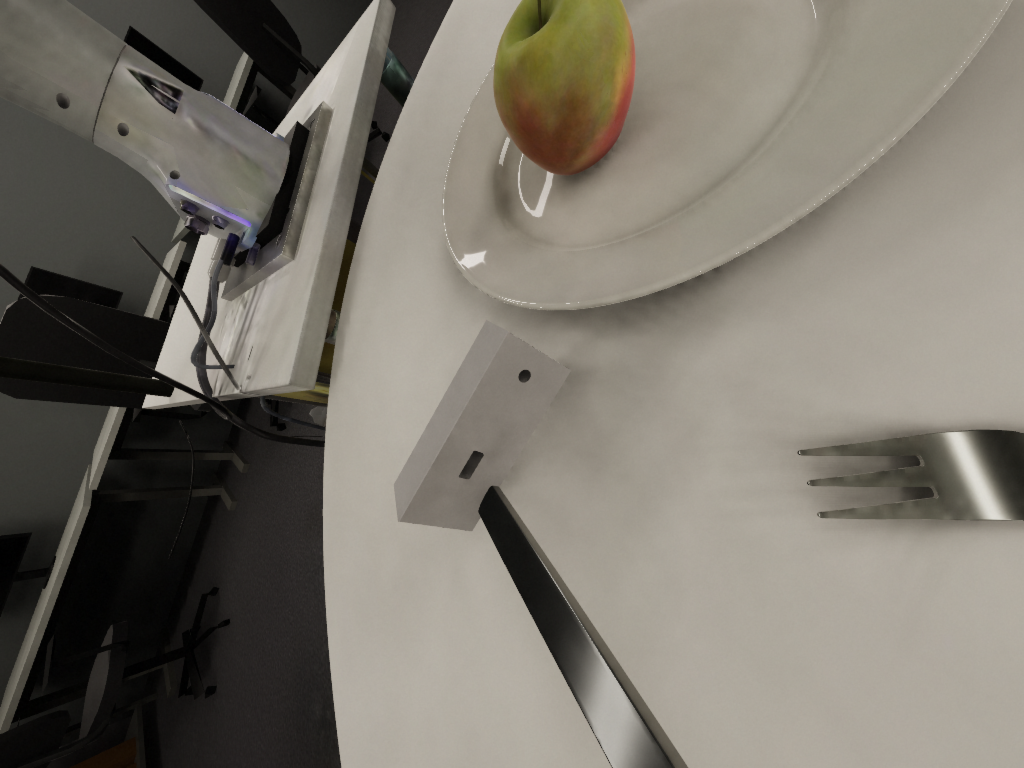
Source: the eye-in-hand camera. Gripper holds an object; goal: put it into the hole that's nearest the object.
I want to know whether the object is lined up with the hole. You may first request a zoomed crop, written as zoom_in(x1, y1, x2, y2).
zoom_in(360, 420, 580, 640)
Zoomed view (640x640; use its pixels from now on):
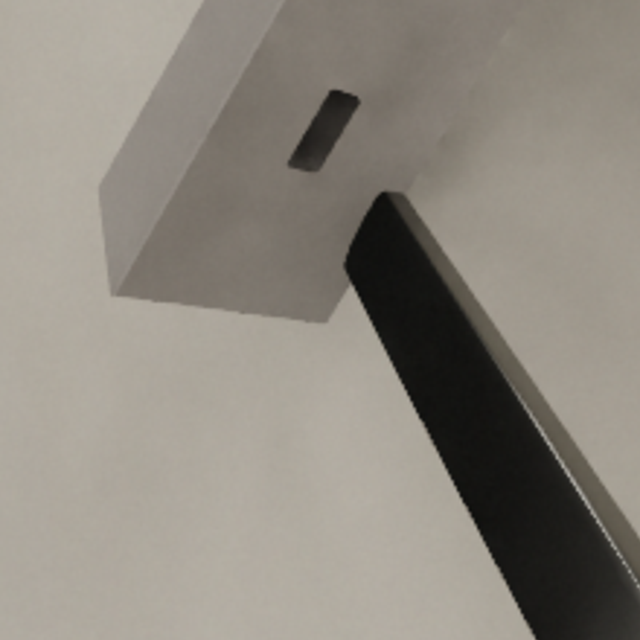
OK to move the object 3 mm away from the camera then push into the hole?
Not yet. Swing the object's tail end 4° left, pivoting on its leading end. Roll it 3° clockwise, as seen from its tail end. Then make that move, and push it straight in.
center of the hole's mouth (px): [324, 131]
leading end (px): [371, 226]
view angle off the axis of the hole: 40°
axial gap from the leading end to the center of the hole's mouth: 22 mm
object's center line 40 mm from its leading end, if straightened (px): [544, 572]
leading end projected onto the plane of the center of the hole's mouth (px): [317, 119]
